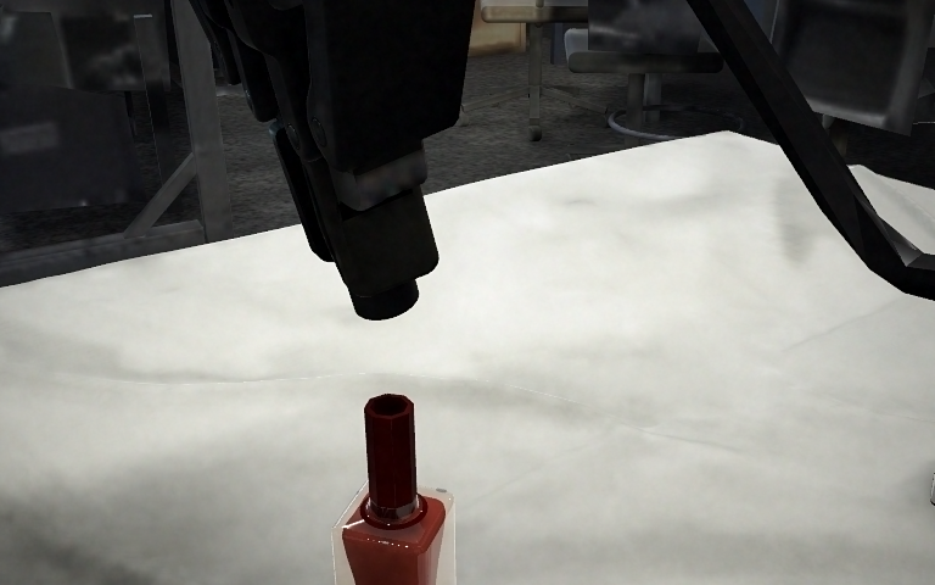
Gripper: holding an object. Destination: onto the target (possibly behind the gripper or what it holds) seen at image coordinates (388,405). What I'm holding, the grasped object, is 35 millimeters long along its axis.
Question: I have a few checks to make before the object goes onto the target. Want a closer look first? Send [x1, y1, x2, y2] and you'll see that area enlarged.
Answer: [280, 260, 470, 450]
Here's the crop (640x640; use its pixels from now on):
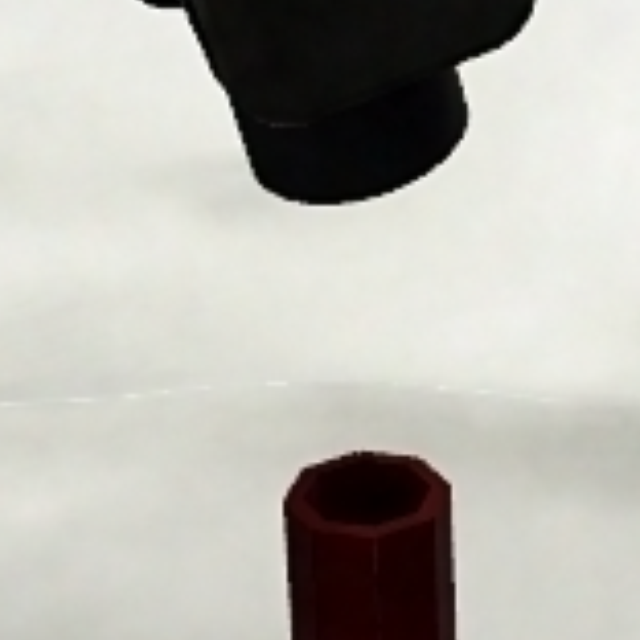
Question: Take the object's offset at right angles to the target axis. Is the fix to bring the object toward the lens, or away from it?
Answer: Toward the lens, 8 mm.
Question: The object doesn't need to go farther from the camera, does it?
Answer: No, it doesn't.
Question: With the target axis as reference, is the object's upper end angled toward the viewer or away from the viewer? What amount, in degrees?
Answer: Toward, 7.4°
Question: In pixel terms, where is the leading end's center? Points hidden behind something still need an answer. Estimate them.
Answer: [361, 141]
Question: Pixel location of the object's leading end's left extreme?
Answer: [251, 166]
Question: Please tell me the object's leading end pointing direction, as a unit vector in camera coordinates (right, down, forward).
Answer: [0.20, 0.82, 0.53]
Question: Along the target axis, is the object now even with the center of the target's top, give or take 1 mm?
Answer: No
